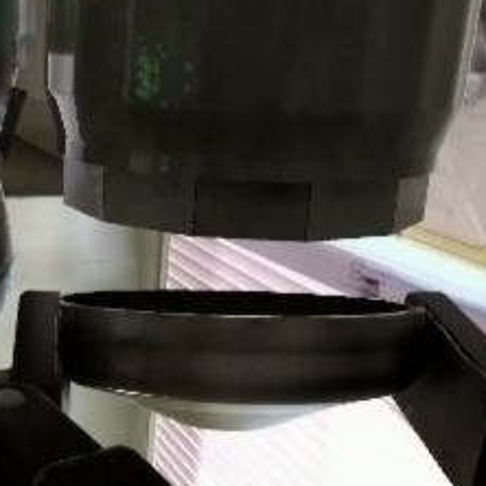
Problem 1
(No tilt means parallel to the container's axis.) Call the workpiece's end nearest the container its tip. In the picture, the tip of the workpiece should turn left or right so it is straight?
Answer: right
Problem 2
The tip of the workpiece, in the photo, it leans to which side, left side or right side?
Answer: left
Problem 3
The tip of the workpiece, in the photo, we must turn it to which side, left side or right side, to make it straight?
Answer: right
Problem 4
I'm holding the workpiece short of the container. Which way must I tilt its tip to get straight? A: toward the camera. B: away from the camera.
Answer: A
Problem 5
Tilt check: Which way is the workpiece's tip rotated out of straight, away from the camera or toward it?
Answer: The tip is rotated 12° away from the camera.
